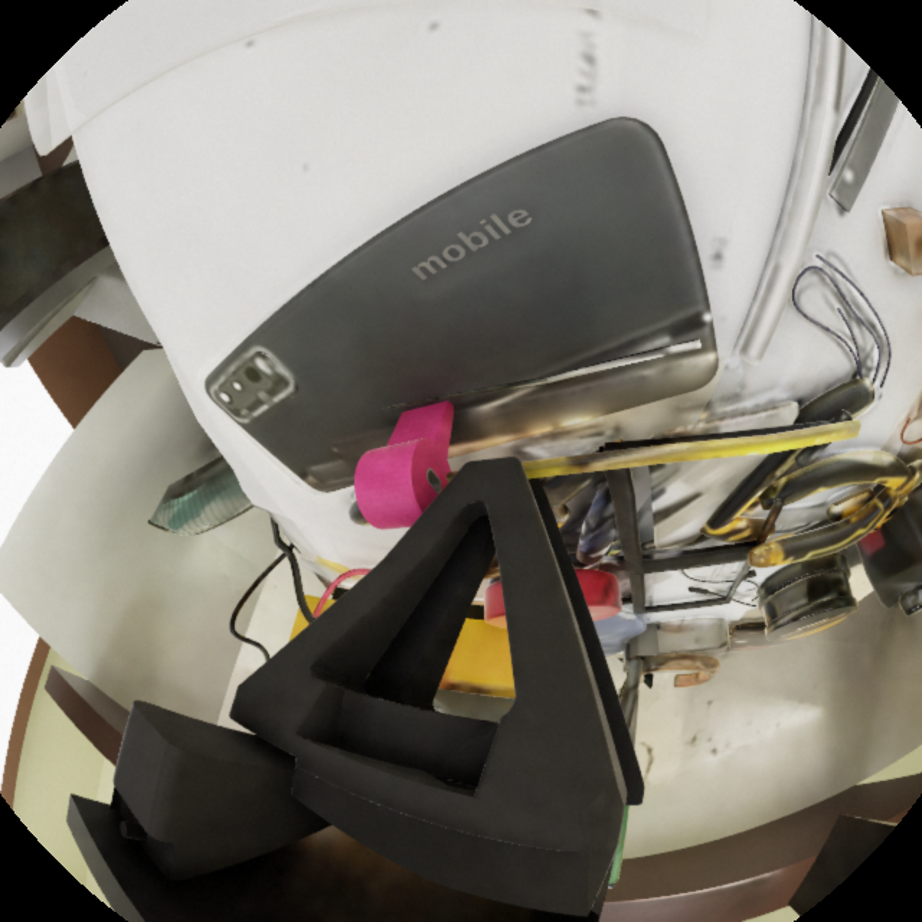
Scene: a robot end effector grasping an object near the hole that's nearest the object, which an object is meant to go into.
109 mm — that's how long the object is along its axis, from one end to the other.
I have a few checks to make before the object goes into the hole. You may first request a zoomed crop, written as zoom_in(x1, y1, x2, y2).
zoom_in(390, 390, 550, 550)
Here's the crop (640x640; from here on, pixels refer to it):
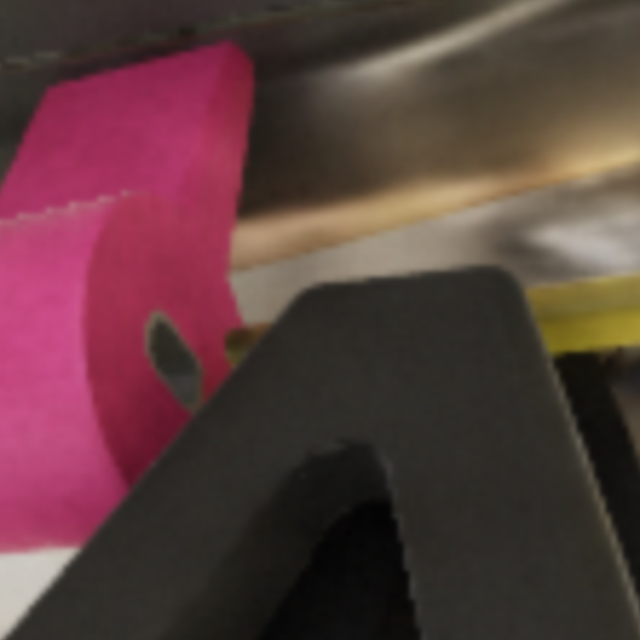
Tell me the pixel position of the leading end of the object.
x=236, y=359
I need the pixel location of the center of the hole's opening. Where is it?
x=175, y=362
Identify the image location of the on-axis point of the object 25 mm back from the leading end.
x=603, y=317
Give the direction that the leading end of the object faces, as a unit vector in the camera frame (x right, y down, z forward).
[-0.90, 0.12, 0.42]
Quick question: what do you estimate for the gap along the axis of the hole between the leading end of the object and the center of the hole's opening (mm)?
1.5 mm
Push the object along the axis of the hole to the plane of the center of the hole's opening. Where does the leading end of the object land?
x=217, y=362
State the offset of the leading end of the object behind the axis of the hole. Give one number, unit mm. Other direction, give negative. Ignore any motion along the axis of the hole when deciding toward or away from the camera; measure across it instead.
5.9
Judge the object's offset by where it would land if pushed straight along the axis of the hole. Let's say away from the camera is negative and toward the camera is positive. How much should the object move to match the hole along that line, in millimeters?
+5.9 mm
